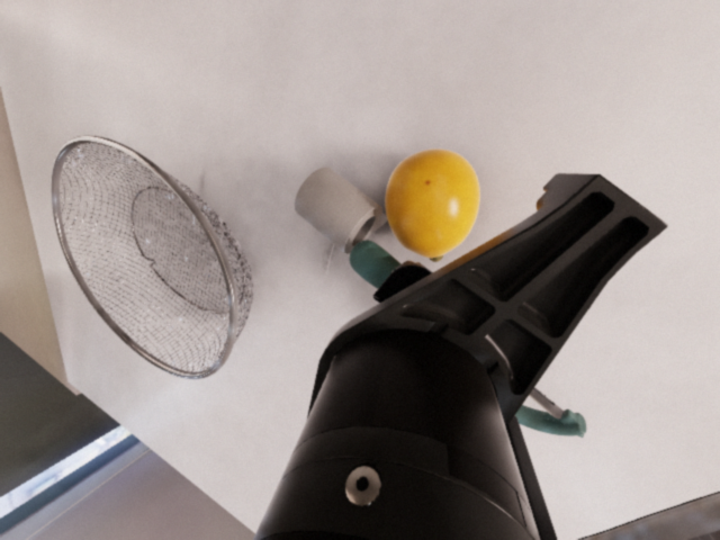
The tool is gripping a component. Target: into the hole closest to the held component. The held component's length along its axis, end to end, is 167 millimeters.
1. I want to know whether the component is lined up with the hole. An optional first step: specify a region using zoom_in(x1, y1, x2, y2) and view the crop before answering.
zoom_in(270, 190, 390, 310)
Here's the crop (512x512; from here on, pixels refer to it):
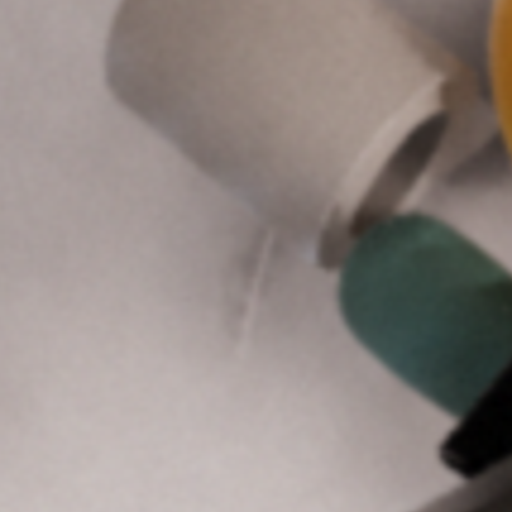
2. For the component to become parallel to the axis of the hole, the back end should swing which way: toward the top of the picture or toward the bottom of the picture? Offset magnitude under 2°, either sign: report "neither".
neither
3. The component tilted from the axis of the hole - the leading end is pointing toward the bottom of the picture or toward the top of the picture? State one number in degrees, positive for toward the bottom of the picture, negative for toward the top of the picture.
0
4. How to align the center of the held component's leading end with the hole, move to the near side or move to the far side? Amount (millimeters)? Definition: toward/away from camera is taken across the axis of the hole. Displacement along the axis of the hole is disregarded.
Hard to tell from this view: probably between 3.0 mm to the near side and 9.0 mm to the far side. I'd look again from closer, or from another side.
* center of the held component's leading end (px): (358,245)
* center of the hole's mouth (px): (399,175)
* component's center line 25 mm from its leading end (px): (475,342)
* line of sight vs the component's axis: 73°
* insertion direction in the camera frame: [-0.75, -0.63, 0.20]
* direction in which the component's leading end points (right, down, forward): [-0.74, -0.63, 0.23]
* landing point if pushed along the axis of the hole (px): (345,235)
